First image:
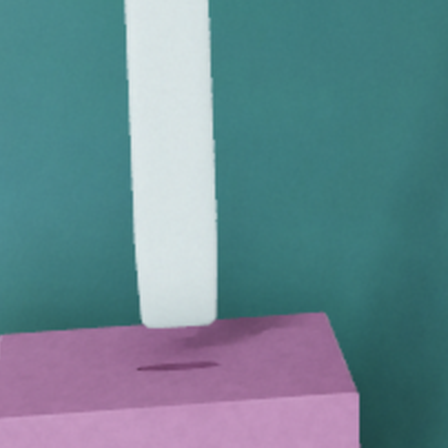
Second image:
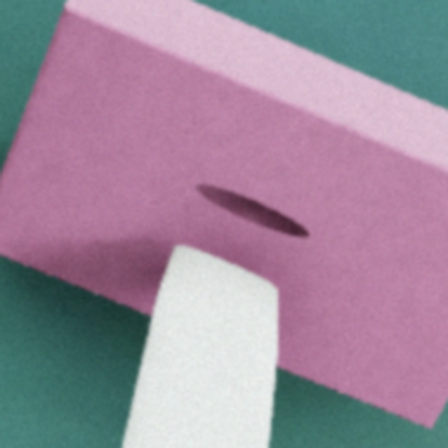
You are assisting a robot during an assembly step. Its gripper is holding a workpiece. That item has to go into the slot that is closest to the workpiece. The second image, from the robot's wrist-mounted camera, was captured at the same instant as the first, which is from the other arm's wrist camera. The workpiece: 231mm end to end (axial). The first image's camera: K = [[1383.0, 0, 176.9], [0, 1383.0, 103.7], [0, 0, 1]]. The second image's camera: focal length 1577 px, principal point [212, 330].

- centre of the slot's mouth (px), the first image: [178, 366]
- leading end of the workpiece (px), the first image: [179, 325]
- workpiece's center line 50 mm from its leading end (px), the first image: [170, 113]
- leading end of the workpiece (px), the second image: [226, 264]
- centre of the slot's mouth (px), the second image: [252, 211]
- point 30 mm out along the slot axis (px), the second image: [240, 300]
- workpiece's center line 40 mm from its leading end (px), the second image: [207, 393]
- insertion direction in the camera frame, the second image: [0.07, -0.46, 0.88]
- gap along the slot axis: 7 mm
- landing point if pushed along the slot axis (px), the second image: [229, 245]
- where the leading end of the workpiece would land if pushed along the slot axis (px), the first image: [180, 352]
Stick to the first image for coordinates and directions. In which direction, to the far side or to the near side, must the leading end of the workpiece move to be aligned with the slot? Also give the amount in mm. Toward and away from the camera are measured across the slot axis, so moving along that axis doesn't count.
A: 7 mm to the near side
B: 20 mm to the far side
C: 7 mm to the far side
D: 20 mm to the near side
A
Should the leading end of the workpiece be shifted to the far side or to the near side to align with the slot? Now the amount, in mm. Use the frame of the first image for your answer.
near side, 7 mm
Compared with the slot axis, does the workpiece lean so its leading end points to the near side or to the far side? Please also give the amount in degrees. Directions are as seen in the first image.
far side, 1°
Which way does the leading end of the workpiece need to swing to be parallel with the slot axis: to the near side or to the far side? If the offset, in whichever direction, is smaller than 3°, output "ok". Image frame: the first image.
ok
